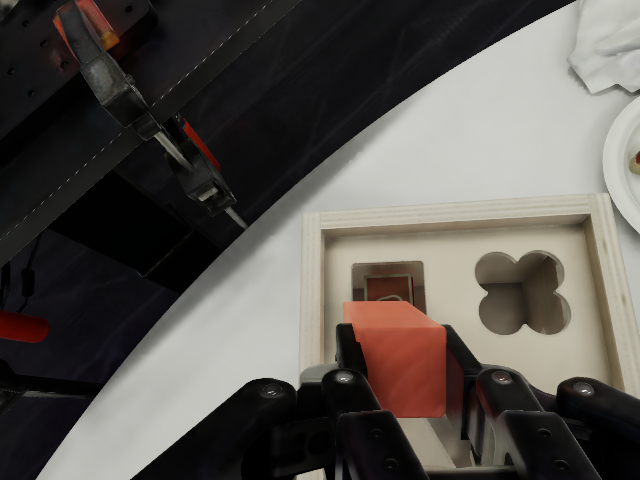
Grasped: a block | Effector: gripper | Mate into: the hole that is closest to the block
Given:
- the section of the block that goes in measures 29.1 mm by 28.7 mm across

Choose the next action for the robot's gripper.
Swing the block's back end 10° left and 19° up in the image, pivoting on its lower end. Move the block 6 mm right and 18 mm up in the image. Then push it straight in.
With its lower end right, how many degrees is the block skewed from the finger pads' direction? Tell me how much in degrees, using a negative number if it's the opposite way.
0
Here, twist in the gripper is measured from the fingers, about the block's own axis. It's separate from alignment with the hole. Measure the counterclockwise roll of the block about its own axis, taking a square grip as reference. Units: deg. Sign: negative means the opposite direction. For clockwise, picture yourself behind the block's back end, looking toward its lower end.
1
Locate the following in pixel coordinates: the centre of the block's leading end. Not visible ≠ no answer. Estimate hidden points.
(375, 333)
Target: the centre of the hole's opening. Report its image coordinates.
(388, 297)
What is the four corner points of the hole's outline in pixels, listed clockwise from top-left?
(351, 263), (423, 260), (428, 334), (352, 335)
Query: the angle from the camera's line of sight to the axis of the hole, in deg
12
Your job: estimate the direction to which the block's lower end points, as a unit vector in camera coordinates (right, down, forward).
[-0.02, -0.01, 1.00]
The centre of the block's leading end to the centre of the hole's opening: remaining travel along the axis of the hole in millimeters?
Unclear when looking along the axis: about 0 to 24 mm. A look from the side would settle it.
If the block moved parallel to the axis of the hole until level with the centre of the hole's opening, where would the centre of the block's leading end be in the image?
(376, 335)
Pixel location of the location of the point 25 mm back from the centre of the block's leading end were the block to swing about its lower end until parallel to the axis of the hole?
(371, 324)
